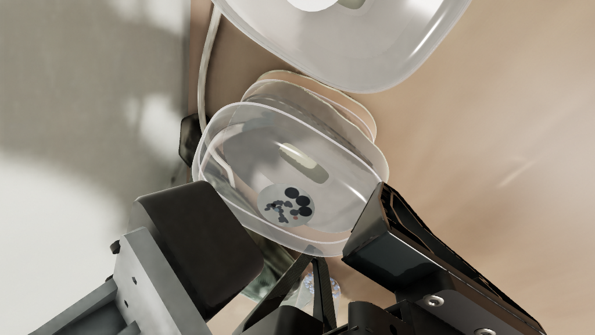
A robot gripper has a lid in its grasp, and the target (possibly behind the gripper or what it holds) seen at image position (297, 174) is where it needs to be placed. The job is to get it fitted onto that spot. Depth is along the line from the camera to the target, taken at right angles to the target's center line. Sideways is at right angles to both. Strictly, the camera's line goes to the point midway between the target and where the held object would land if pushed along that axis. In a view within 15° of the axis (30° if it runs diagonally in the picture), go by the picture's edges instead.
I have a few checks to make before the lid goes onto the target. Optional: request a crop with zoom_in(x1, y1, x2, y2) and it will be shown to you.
zoom_in(170, 20, 470, 320)
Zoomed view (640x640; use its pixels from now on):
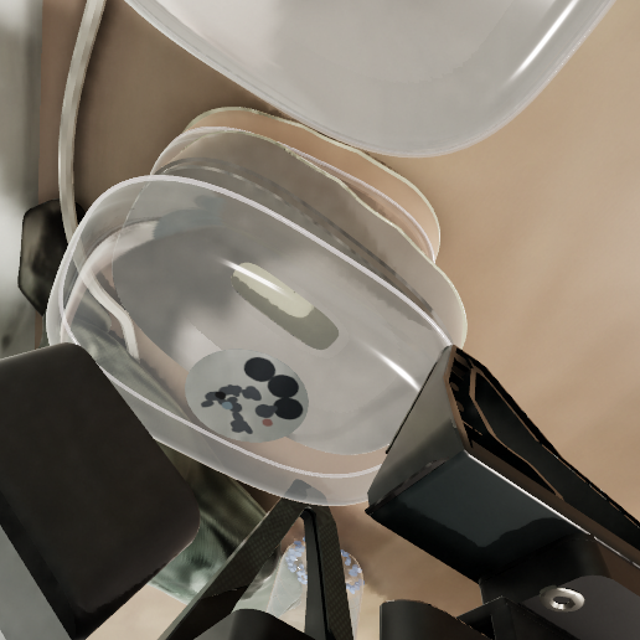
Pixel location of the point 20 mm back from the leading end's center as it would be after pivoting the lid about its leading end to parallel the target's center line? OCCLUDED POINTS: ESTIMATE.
x=237, y=391
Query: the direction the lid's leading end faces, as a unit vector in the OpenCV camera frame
[0.14, -0.55, 0.83]
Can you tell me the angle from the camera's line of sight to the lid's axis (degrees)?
39.4°
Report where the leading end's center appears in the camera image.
x=257, y=353
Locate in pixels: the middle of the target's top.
x=271, y=331
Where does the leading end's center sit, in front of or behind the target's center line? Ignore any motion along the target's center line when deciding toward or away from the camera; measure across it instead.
In front
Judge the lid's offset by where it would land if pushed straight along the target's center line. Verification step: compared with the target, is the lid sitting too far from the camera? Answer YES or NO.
NO
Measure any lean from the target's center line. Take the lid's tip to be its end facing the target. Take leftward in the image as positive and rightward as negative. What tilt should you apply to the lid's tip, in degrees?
-8.9°
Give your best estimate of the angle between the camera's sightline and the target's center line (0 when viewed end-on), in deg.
38.1°
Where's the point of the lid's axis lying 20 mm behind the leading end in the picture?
x=247, y=393
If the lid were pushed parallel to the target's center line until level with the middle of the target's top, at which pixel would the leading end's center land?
x=272, y=327
